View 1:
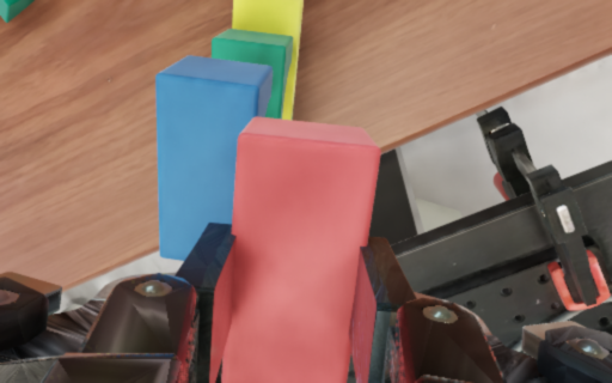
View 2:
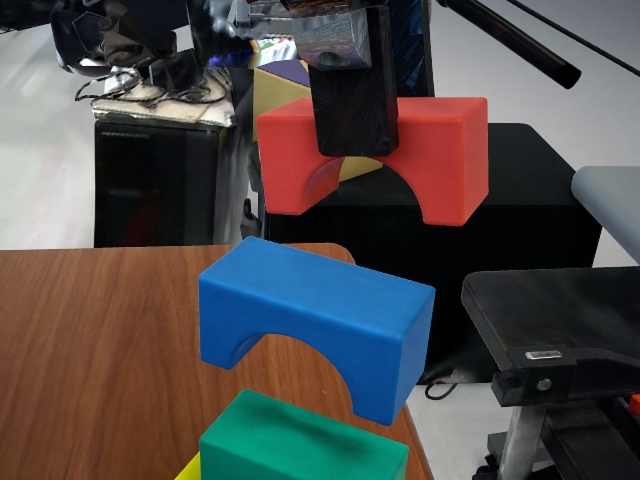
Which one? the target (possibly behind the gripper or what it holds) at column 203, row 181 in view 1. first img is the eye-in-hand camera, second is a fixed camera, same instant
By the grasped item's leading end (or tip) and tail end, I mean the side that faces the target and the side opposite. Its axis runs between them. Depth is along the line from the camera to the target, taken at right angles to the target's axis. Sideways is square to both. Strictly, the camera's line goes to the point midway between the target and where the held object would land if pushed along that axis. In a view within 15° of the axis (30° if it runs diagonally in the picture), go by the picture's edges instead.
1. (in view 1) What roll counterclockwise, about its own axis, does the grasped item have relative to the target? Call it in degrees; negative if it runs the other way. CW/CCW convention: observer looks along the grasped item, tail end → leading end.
0.8
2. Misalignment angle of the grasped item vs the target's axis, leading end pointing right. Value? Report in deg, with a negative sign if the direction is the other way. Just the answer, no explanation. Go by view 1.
-0.8
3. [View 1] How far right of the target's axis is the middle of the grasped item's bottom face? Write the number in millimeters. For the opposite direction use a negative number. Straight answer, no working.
29.8
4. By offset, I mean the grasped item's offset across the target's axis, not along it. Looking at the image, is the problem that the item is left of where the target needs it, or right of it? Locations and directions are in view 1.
It's right of it.
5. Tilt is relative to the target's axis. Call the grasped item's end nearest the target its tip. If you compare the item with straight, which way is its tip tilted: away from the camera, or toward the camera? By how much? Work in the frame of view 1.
Away from the camera, 10.9 degrees
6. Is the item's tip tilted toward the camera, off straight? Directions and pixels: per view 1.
No.
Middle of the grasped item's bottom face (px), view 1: x=297, y=229
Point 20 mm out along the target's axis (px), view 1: x=183, y=212
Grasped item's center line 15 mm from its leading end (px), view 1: x=296, y=251
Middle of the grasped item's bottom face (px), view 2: x=377, y=204
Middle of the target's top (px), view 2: x=317, y=280
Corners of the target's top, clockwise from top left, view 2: x=194, y=275, x=248, y=233, x=438, y=285, x=402, y=338
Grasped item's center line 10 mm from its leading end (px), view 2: x=375, y=172
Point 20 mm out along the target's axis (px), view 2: x=320, y=215
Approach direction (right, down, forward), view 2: [-0.05, 0.88, 0.47]
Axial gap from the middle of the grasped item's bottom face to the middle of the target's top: 12.3 mm
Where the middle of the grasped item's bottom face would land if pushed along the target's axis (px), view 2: x=373, y=241
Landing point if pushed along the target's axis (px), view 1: x=301, y=209
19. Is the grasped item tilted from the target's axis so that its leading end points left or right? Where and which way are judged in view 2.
Right
